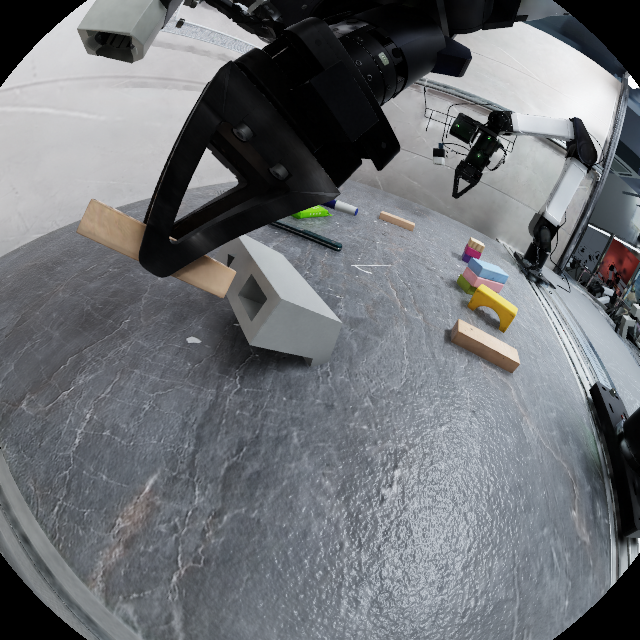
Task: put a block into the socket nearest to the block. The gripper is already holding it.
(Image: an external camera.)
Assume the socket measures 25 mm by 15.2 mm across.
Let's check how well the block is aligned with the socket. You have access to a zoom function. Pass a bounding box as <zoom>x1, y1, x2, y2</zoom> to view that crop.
<zoom>10, 80, 320, 390</zoom>
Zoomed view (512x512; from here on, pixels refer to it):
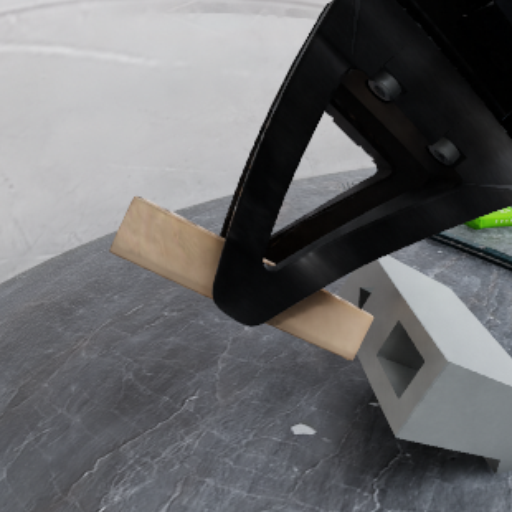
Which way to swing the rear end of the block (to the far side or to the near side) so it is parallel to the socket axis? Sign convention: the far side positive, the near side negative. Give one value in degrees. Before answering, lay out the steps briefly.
If it were straight, the block would be seen about 64° from end-on
It's seen about 66° from end-on
Its rear end leans 66 - 64 = 2° to the far side, so its leading end points to the near side
Answer: -2
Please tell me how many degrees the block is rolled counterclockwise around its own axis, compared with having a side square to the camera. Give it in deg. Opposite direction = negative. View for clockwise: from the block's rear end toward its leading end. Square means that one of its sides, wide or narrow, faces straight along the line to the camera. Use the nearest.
-4
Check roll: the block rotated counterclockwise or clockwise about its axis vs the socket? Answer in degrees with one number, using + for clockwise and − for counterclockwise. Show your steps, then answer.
Across its leading end, its midline runs from [340, 350] to [361, 308]
Matched to the socket, that would run from [338, 347] to [363, 311]
So it's rolled about 17° counterclockwise
Answer: -17
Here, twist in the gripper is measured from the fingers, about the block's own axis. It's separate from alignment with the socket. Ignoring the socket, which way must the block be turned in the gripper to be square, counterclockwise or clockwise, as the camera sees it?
It must be turned clockwise in the gripper.
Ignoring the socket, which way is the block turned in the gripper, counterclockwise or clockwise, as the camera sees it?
It's turned counterclockwise in the gripper.
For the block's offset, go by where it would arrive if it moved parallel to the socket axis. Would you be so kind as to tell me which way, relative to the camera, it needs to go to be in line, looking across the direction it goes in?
Toward the camera
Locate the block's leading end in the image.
[350, 329]
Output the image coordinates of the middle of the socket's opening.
[398, 357]
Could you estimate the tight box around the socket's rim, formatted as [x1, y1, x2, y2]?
[375, 319, 425, 399]
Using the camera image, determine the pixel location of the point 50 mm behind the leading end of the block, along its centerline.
[205, 260]
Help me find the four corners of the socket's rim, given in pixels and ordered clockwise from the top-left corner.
[399, 319], [425, 361], [398, 399], [375, 354]
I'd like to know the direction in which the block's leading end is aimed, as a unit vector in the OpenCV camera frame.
[0.62, 0.31, 0.72]
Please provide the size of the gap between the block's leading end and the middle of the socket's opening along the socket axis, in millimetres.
17.4 mm
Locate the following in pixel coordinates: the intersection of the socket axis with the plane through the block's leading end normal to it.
[353, 341]
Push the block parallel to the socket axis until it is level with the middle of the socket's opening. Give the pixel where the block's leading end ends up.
[394, 346]
